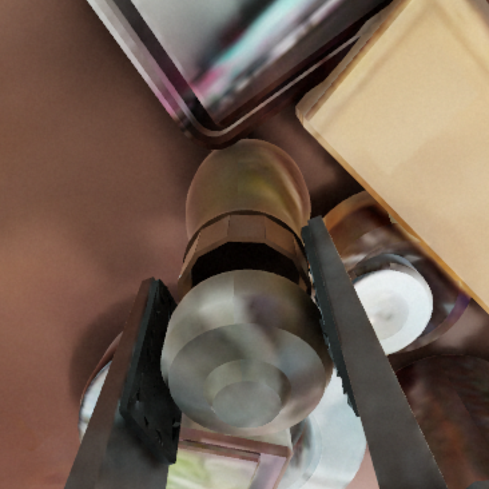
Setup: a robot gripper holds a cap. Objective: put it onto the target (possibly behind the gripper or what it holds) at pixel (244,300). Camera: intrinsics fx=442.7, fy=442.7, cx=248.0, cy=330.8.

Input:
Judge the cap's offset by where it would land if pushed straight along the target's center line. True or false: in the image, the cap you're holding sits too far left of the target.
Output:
False

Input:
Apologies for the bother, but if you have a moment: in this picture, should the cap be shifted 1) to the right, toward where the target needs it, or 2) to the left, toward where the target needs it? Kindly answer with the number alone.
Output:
2

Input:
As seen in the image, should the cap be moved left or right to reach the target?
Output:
Left

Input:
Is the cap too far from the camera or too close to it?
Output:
Too far from the camera, by 8 mm.

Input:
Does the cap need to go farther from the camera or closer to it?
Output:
Closer to the camera, by 8 mm.

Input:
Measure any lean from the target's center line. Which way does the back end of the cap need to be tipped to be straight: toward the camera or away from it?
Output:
The back end needs to be tipped toward the camera.

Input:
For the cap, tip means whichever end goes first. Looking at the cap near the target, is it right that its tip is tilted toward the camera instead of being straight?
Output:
Yes

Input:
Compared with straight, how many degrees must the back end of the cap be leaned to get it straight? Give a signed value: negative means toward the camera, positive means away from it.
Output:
-6°
